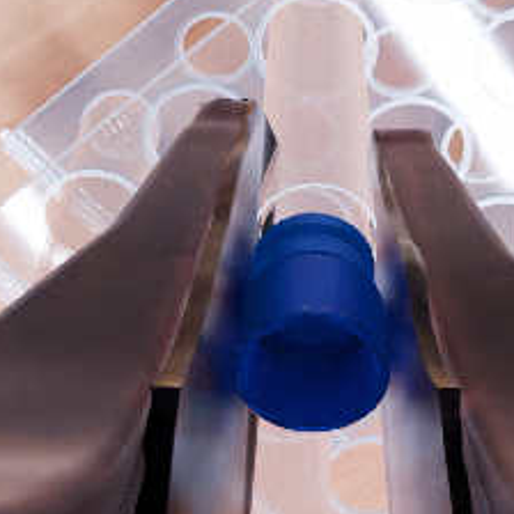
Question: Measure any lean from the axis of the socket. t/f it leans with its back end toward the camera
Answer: false
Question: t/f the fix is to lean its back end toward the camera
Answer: true
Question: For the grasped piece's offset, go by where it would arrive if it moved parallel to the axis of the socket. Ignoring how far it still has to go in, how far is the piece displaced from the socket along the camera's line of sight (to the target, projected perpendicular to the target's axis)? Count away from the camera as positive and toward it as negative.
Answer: -0.6 mm
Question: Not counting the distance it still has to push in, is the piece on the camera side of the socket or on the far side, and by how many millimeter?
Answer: On the camera side, 0.6 mm.
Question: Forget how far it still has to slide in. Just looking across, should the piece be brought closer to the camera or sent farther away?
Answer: farther away
